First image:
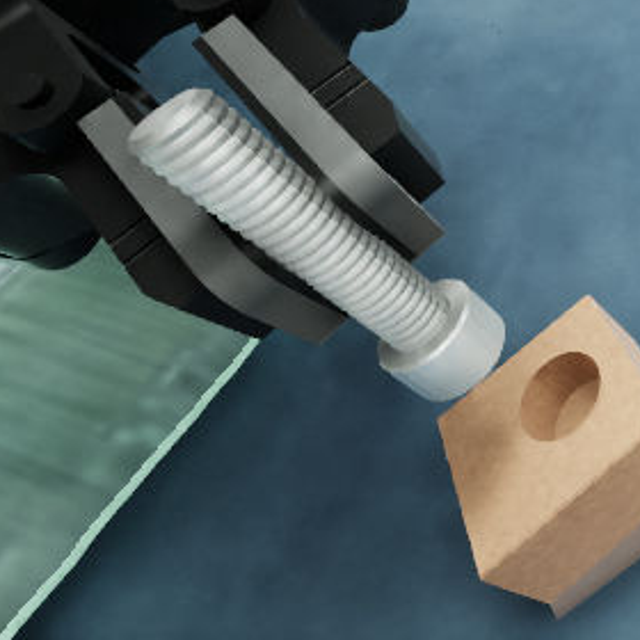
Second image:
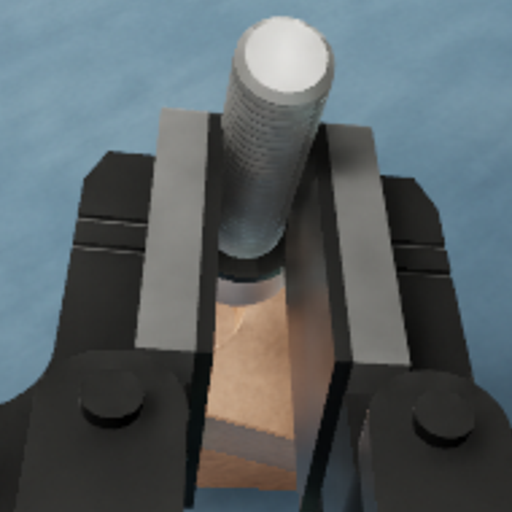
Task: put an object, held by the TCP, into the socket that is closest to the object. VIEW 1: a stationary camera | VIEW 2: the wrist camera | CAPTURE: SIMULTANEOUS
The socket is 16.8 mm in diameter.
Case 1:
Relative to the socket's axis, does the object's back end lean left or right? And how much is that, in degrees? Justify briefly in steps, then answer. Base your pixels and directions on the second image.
Leading end at (236,251)
30 mm back along its center line: (262,148)
If it were straight, that would be at (278,152)
The difference has a component of 15.7 px left
At about 9.27 px/mm, that's 15.7 / 9.27 = 1.7 mm
Its back end leans asin(1.7 / 30) = 3° that way, so its leading end points right
Answer: 3 degrees left

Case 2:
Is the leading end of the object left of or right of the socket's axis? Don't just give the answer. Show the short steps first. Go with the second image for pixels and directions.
Leading end at (236,251), socket at (188,298)
Gap along the axis ≈ 20.8 mm
Pushed straight in, it lands at (215,302)
Its miss has a component of 26.3 px right
Scale that way ≈ 6.88 px/mm
Offset = 26.3 / 6.88 = 3.8 mm
Answer: Right
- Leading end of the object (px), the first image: (464,356)
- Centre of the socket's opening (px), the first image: (559,394)
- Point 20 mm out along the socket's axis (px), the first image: (487,340)
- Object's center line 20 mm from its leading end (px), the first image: (371,281)
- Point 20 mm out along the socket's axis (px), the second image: (206,248)
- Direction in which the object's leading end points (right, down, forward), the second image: [-0.16, 0.38, 0.91]
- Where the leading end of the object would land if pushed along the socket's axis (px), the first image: (543,410)
